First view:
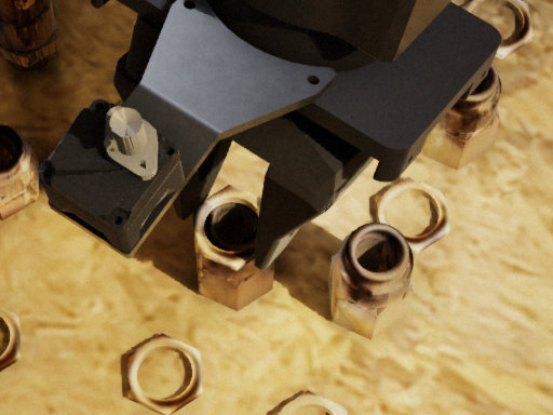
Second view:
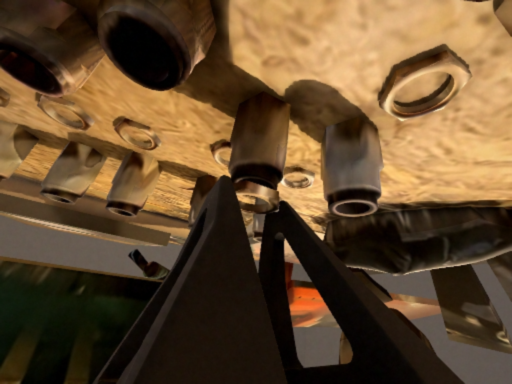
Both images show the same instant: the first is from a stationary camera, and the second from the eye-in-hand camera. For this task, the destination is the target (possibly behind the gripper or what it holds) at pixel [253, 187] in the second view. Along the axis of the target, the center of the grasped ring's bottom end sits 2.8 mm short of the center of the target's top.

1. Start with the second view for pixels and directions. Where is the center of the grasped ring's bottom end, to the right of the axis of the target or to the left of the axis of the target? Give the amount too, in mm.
0 mm
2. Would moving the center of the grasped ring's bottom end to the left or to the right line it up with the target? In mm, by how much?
0 mm
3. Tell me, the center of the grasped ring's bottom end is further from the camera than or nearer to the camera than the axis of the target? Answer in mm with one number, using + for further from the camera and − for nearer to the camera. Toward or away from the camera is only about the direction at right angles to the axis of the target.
4
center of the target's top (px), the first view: x=234, y=222
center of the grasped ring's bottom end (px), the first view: x=232, y=229
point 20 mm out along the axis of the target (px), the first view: x=235, y=196
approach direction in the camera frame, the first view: [-0.03, 0.42, 0.91]
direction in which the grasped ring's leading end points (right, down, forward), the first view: [-0.01, 0.41, 0.91]
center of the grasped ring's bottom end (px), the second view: x=251, y=196
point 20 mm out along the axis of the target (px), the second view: x=245, y=231
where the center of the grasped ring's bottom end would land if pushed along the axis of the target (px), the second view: x=252, y=190
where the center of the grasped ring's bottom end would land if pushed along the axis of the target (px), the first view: x=232, y=232
